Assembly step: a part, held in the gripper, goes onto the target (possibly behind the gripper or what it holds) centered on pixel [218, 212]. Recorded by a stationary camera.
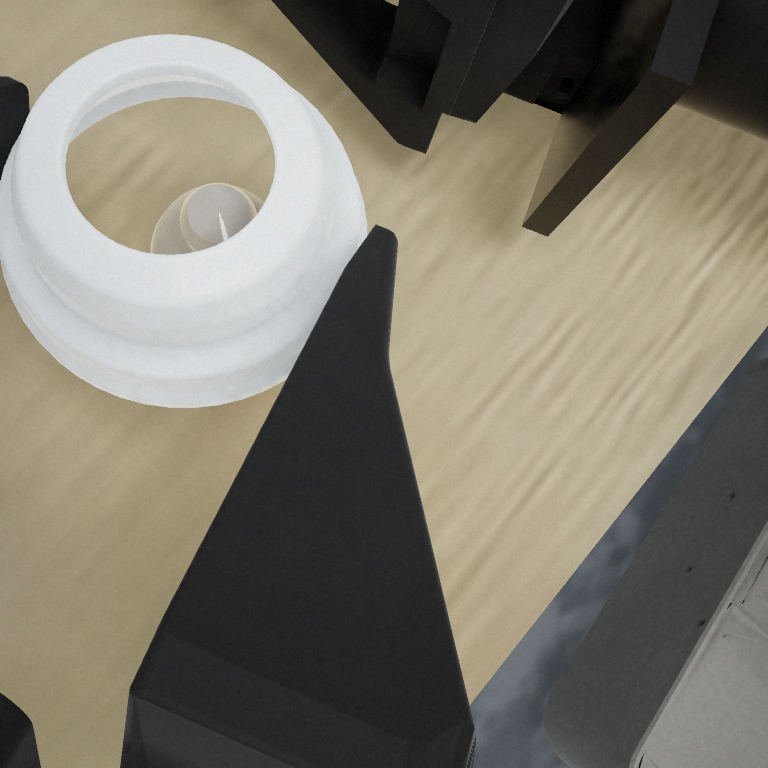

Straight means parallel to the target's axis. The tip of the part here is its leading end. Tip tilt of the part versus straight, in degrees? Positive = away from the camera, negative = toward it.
-8°
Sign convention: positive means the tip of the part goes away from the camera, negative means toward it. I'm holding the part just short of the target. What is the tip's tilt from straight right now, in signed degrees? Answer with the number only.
-8
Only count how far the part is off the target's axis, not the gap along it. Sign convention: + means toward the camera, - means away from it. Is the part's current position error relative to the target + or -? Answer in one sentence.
The error is +.
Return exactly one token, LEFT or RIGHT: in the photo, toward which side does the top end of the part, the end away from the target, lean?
LEFT
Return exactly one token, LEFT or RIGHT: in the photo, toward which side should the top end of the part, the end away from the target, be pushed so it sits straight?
RIGHT
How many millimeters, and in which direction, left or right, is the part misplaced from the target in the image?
4.6 mm, left
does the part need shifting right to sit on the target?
yes
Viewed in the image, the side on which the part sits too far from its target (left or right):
Left
